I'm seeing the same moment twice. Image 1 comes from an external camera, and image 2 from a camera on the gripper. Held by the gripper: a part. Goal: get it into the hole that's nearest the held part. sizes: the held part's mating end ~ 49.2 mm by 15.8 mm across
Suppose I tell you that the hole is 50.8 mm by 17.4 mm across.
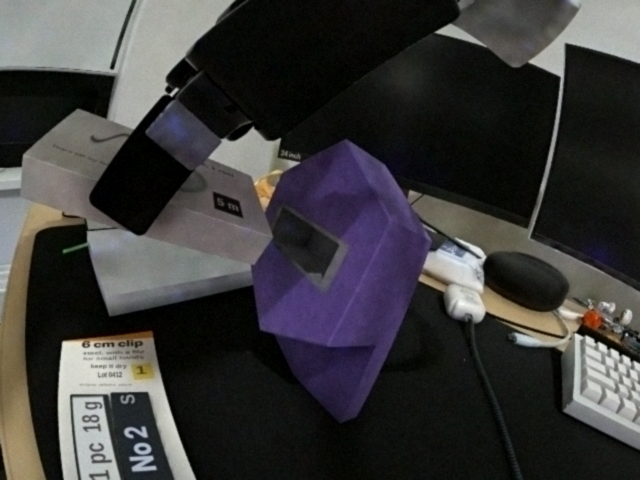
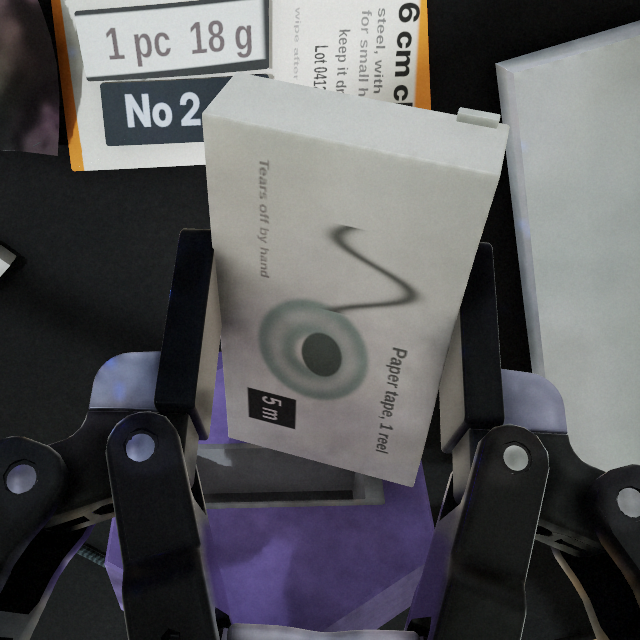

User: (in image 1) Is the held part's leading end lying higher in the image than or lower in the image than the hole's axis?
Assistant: Higher
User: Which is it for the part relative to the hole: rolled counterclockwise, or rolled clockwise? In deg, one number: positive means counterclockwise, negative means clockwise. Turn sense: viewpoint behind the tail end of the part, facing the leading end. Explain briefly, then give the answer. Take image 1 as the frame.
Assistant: Across its leading end, its midline runs from (244, 228) to (261, 201)
Matched to the hole, that would run from (245, 231) to (259, 199)
So it's rolled about 19° clockwise
Final answer: -19
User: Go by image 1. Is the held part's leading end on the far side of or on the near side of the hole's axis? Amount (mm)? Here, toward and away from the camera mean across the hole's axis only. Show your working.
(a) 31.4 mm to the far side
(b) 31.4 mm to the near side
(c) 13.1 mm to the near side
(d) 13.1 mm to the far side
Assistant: Image 1: leading end at (252, 215), hole at (298, 240)
Image 2: leading end at (326, 438), hole at (274, 473)
Let g be the gap along the axis, d the offset away from image 1's camera, and s the offset downward in image 1
s ≈ -4.3 mm
In image 1 it looks 23.2 mm out along the axis: 0.83 g + 0.56 d + 0.01 s = 23.2
In image 2 it looks 13.7 mm across the axis (right is positive): 0.97 d - 0.23 s = 13.7
Solving: g = 19.2 mm, d = 13.1 mm
Final answer: d
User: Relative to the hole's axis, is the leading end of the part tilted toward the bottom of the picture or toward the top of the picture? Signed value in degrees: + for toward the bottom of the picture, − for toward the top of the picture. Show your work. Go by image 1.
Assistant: Leading end at (252, 215)
50 mm back along its center line: (145, 178)
If it were straight, that would be at (144, 180)
The difference has a component of 2.2 px toward the top of the picture
At about 2.59 px/mm, that's 2.2 / 2.59 = 0.8 mm
Its tail end leans asin(0.8 / 50) = 1° that way, so its leading end points toward the bottom of the picture
Final answer: 1
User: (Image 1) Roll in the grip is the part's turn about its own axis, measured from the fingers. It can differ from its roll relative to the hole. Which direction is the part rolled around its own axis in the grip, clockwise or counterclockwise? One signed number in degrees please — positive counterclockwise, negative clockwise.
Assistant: -14
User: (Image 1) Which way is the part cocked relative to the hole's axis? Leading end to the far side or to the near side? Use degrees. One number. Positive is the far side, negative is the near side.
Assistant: 1
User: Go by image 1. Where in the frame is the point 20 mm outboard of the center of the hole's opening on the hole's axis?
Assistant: (260, 228)
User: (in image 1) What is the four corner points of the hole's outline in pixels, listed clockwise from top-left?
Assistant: (282, 206), (339, 244), (320, 284), (269, 237)
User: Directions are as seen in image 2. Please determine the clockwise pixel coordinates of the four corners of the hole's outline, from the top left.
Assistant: (185, 449), (359, 446), (366, 499), (180, 503)
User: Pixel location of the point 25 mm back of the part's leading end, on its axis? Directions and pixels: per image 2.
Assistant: (333, 378)
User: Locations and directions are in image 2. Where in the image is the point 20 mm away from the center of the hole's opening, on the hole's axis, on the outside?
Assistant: (274, 432)
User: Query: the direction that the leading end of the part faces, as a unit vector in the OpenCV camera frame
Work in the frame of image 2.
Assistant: [-0.05, 0.69, 0.72]
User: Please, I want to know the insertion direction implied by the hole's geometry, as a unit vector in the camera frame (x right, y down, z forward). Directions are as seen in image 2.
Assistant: [-0.06, 0.70, 0.71]
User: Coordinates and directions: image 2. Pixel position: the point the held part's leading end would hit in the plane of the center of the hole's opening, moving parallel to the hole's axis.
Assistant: (322, 477)
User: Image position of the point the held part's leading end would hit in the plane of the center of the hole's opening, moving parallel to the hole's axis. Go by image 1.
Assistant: (286, 226)
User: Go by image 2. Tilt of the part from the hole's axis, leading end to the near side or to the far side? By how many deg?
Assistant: 1° to the far side
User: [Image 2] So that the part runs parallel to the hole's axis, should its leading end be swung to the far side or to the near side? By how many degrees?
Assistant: 1° to the near side
